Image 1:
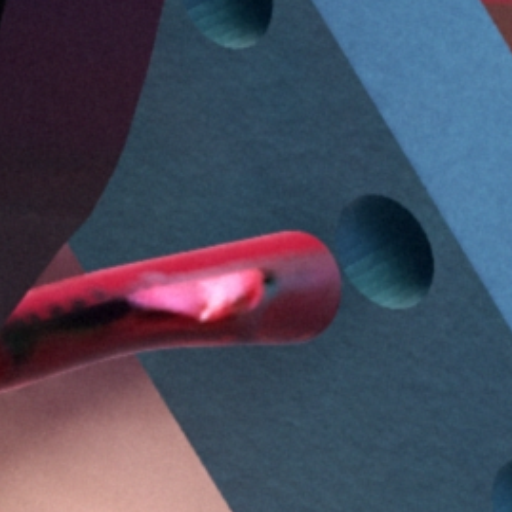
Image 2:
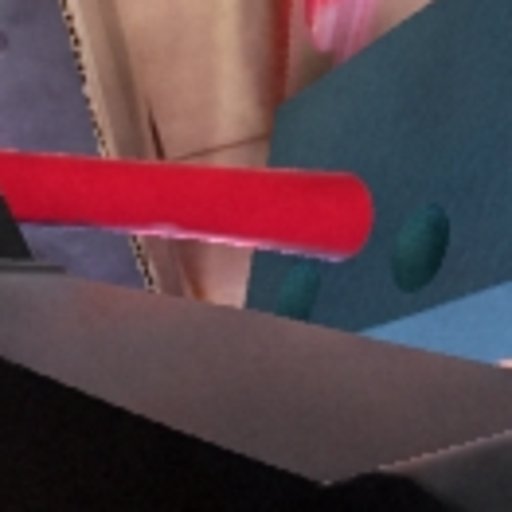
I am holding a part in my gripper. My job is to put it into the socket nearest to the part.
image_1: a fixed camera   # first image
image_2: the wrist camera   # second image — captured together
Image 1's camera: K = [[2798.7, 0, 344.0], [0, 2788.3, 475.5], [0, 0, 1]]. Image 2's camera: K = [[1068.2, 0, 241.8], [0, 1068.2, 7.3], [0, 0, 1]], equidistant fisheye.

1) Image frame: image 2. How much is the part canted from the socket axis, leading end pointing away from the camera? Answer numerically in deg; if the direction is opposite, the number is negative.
18
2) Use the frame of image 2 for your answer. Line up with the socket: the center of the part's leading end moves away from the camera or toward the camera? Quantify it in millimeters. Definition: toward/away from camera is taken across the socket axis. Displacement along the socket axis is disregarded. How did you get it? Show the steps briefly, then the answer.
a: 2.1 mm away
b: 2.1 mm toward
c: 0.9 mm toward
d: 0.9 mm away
Image 2: leading end at x=340, y=216, socket at x=419, y=248
Image 1: leading end at x=293, y=287, socket at x=384, y=251
Let g be the gap along the axis, d the offset away from image 2's camera, and s the offset downward in image 2
s ≈ -0.5 mm
In image 2 it looks 15.9 mm out along the axis: 0.84 g + 0.55 d = 15.9
In image 1 it looks -2.1 mm across the axis (down is positive): 0.9 d + 0.43 s = -2.1
Solving: g = 20.3 mm, d = -2.1 mm
So: a
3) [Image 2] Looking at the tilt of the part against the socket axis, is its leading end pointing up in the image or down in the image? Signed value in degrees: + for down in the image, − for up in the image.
-12
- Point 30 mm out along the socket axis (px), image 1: x=256, y=326
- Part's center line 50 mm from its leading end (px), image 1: x=105, y=312
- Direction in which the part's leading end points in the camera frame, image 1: [0.46, -0.12, 0.88]
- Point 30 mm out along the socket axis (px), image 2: x=291, y=200
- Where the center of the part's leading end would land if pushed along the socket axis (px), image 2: x=426, y=247
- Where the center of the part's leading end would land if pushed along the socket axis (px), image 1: x=379, y=238
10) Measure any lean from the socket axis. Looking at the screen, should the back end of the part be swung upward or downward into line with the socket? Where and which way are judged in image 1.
downward
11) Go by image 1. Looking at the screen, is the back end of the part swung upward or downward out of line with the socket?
upward
